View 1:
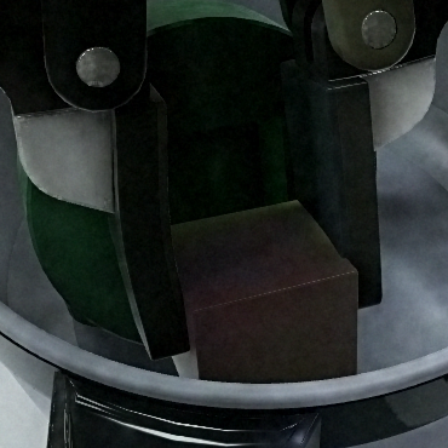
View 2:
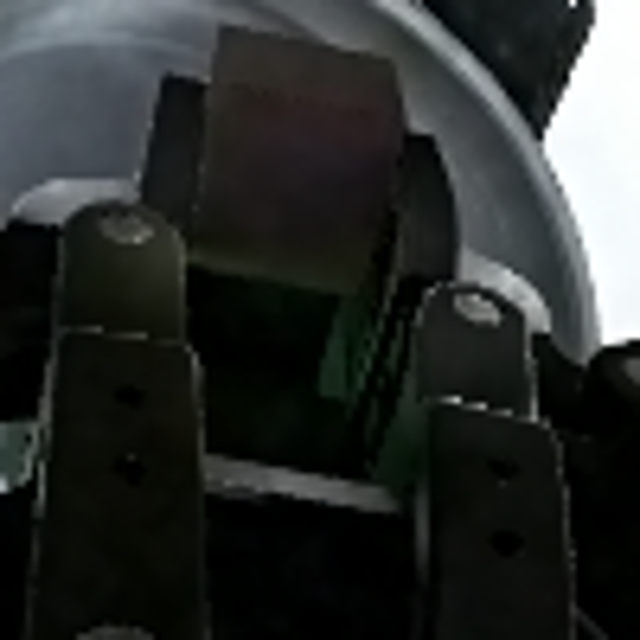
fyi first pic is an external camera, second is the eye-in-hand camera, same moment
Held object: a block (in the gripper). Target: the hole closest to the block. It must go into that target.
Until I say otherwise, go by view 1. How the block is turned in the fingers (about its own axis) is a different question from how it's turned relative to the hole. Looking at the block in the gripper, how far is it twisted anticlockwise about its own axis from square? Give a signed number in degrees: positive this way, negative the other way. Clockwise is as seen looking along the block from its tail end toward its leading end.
-1.0

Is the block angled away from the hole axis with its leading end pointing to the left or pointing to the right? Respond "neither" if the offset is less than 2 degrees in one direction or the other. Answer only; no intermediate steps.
neither

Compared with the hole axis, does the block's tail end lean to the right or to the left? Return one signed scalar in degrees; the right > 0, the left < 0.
-0.4

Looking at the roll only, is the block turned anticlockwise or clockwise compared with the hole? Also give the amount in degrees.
clockwise, 1.4 degrees

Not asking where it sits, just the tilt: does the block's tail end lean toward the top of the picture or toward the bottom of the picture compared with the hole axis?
down

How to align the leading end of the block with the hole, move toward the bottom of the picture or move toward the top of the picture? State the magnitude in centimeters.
up, 1.17 cm

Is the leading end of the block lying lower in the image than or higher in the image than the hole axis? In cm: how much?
lower, 1.17 cm
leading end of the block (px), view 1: (233, 275)
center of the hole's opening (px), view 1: (218, 197)
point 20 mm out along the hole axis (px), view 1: (254, 244)
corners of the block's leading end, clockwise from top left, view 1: (153, 227), (298, 198), (301, 316), (168, 351)
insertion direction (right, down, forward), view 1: [-0.42, -0.38, 0.82]
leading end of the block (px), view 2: (268, 237)
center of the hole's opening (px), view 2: (248, 328)
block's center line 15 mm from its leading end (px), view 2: (292, 138)
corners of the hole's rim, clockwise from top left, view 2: (159, 262), (339, 295), (347, 400), (142, 365)
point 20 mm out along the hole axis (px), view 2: (278, 199)
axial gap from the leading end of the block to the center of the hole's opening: 0.80 cm
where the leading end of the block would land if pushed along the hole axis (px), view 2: (257, 285)
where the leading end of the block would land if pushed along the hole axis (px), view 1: (220, 255)

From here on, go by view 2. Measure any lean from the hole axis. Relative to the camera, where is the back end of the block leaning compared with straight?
Away from the camera
